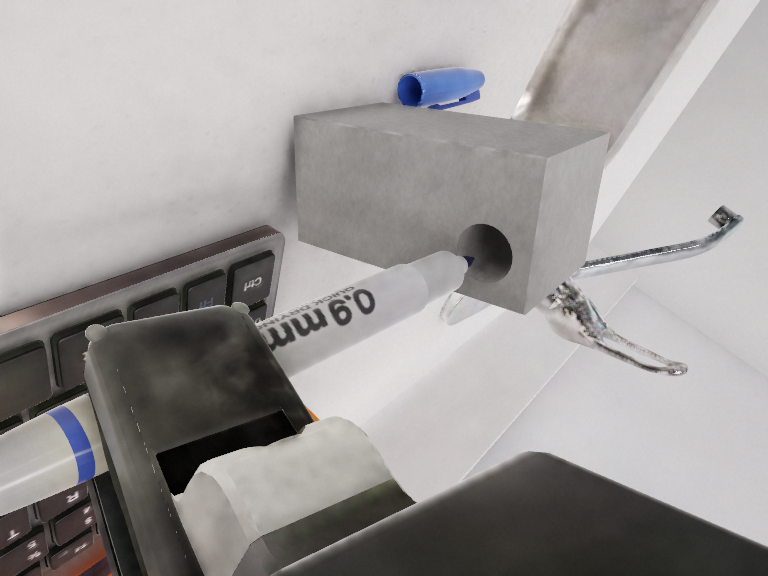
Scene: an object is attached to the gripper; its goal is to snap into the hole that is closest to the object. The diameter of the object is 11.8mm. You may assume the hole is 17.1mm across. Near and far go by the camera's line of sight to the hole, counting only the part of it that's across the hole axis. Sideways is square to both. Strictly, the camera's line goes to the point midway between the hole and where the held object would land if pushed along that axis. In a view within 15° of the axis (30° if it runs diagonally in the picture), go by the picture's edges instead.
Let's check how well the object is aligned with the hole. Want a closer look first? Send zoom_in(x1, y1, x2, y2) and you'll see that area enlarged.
zoom_in(320, 150, 540, 370)
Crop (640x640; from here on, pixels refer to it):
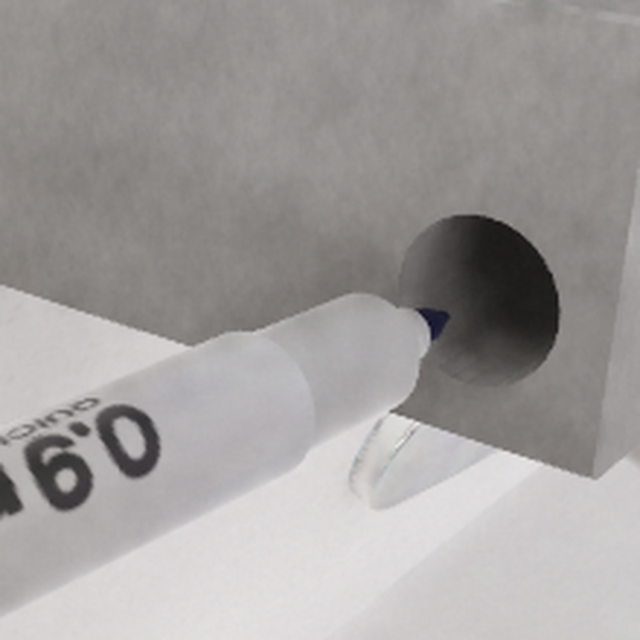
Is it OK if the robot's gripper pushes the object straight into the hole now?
Not yet. Swing the object's tail end 3.3° toward the bottom of the picture, pivoting on its leading end. Then push it straight in.
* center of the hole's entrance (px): [476, 302]
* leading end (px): [446, 315]
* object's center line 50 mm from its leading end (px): [79, 484]
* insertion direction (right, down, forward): [0.60, -0.33, 0.73]
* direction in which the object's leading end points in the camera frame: [0.62, -0.27, 0.74]
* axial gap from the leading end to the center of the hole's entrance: 8 mm
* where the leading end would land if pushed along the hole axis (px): [489, 290]
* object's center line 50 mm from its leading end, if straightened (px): [90, 527]
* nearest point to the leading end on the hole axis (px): [434, 327]
